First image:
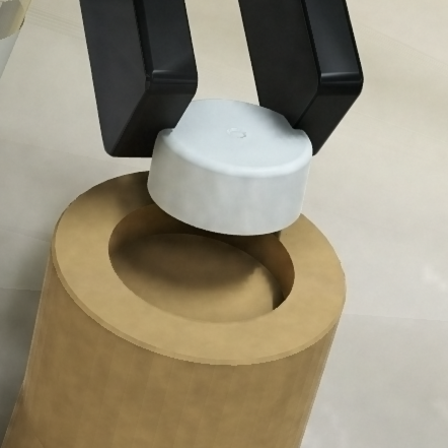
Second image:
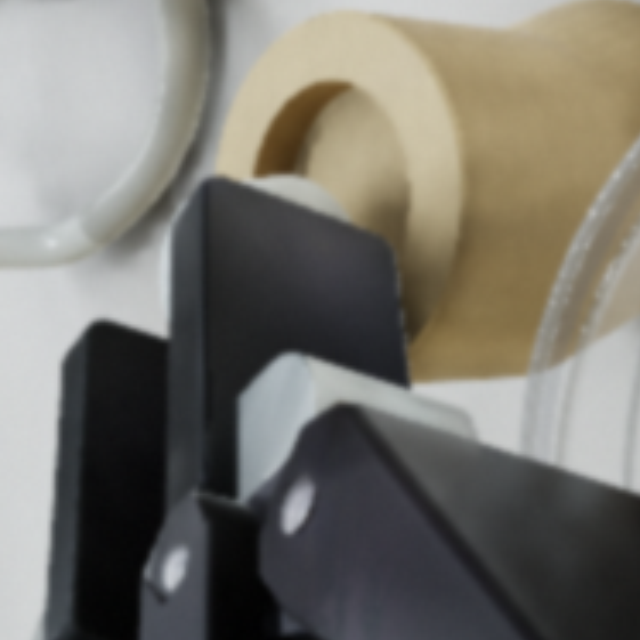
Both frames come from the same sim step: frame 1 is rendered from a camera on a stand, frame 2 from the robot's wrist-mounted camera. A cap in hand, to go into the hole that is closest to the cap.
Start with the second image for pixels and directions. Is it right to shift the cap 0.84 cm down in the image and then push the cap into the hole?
Not yet. That move goes the wrong way. Swing the cap's tail end 7° up in the image and 5° away from the camera, pivoting on its leading end. Shift the cap 0.84 cm up in the image. Then guide it straight in.

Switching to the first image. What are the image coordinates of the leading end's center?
(225,195)

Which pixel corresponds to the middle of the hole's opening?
(202,259)

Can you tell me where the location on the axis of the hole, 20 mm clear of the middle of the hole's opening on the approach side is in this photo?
(231,145)

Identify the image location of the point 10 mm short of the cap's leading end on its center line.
(236,133)

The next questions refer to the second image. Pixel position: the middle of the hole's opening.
(325,199)

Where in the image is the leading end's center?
(293,277)

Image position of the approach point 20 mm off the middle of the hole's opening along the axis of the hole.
(177,195)

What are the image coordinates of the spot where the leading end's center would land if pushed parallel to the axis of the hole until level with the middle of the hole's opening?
(331,276)

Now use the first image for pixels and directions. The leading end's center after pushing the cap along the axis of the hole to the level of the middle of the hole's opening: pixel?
(217,225)
